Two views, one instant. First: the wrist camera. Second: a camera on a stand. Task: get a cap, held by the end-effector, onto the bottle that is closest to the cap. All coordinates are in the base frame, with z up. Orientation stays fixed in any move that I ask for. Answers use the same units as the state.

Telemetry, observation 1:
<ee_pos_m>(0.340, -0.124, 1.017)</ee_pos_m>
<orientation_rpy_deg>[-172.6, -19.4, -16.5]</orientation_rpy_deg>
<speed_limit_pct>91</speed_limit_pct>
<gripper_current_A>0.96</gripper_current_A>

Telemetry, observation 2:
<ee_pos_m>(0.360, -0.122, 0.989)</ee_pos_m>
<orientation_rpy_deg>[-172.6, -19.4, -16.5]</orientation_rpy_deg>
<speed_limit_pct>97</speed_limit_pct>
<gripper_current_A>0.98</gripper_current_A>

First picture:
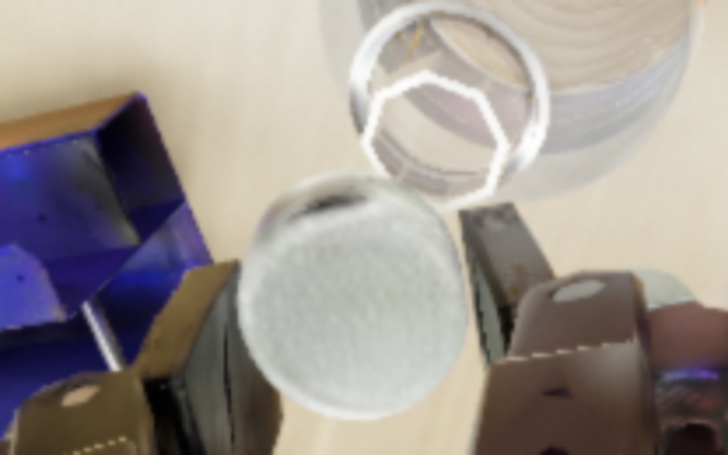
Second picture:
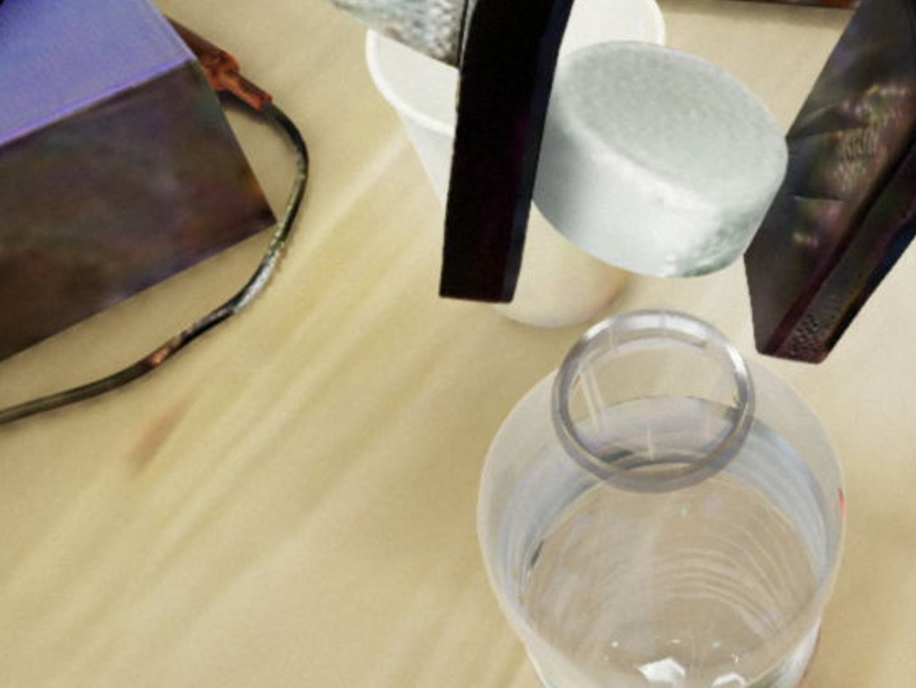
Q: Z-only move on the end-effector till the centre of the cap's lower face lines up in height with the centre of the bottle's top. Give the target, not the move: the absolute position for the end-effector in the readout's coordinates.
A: (0.360, -0.122, 0.952)
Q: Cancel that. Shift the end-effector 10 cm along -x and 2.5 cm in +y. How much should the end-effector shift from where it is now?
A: (-0.100, 0.025, 0.000)
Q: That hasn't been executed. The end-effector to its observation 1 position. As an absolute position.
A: (0.340, -0.124, 1.017)
